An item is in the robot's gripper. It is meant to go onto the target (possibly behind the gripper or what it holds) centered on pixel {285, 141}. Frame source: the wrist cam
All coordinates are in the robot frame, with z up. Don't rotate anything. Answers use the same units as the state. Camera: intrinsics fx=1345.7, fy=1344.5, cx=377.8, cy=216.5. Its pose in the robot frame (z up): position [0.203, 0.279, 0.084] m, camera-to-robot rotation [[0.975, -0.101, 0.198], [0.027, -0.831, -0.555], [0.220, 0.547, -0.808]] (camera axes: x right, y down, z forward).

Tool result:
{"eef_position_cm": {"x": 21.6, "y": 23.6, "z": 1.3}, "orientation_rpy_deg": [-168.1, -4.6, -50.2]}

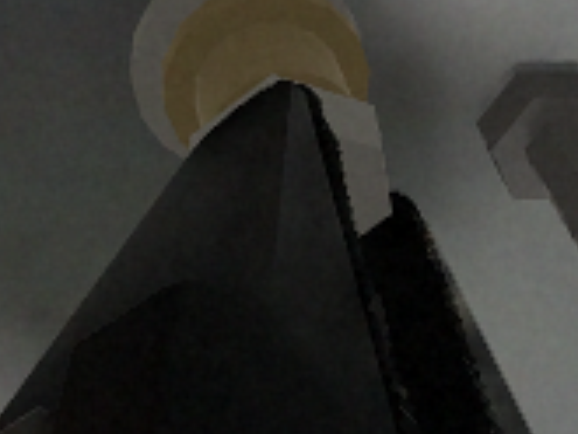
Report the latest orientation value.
[-168.1, -4.6, -50.2]

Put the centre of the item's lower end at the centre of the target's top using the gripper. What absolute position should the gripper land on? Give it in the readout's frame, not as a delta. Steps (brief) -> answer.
Now at {"x": 21.6, "y": 23.6, "z": 1.3}
Move by {"x": 0.0, "y": 0.0, "z": -0.2}
x: 21.6 + 0.0 = 21.6
y: 23.6 + 0.0 = 23.6
z: 1.3 - 0.2 = 1.1
=> {"x": 21.6, "y": 23.6, "z": 1.1}

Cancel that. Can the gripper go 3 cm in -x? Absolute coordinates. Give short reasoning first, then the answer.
Now at {"x": 21.6, "y": 23.6, "z": 1.3}
Move by {"x": -3.0, "y": 0.0, "z": 0.0}
x: 21.6 - 3.0 = 18.6
y: 23.6 + 0.0 = 23.6
z: 1.3 + 0.0 = 1.3
=> {"x": 18.6, "y": 23.6, "z": 1.3}
